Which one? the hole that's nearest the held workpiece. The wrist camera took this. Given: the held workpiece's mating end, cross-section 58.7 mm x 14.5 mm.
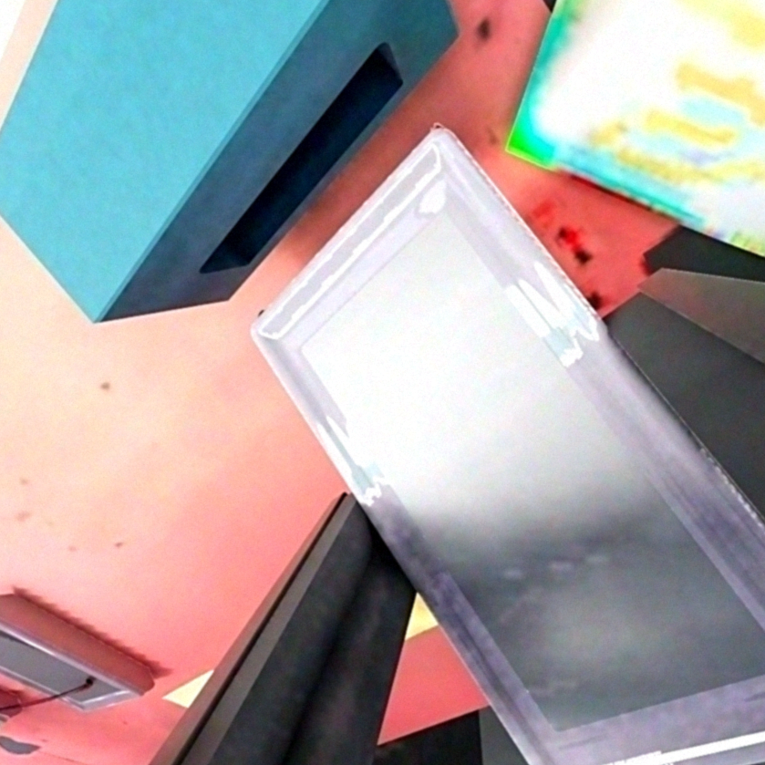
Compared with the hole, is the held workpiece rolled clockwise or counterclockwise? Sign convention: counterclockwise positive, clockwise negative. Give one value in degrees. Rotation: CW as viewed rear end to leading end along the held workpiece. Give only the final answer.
1
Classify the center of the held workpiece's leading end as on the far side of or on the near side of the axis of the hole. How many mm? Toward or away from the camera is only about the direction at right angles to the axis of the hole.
0.2 mm to the near side
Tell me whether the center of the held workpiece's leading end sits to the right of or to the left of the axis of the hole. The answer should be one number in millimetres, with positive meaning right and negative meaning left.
-0.3
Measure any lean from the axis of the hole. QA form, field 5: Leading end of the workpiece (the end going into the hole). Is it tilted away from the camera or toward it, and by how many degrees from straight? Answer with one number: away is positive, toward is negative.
10°
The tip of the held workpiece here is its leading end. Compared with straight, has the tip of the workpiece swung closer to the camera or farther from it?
farther
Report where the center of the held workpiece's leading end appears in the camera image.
(338, 230)
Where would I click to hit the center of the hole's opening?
(298, 178)
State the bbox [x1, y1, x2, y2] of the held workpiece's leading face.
[254, 118, 441, 312]
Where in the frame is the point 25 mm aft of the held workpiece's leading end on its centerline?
(406, 324)
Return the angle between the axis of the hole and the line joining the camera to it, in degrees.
64
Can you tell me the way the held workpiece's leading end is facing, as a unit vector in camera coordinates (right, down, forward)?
[-0.58, -0.81, 0.13]
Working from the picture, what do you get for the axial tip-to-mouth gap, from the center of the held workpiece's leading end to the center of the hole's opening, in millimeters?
13.5
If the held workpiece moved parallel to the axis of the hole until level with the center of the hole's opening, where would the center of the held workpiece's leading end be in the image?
(297, 179)
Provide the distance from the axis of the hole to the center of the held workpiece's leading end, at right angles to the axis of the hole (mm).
0.4
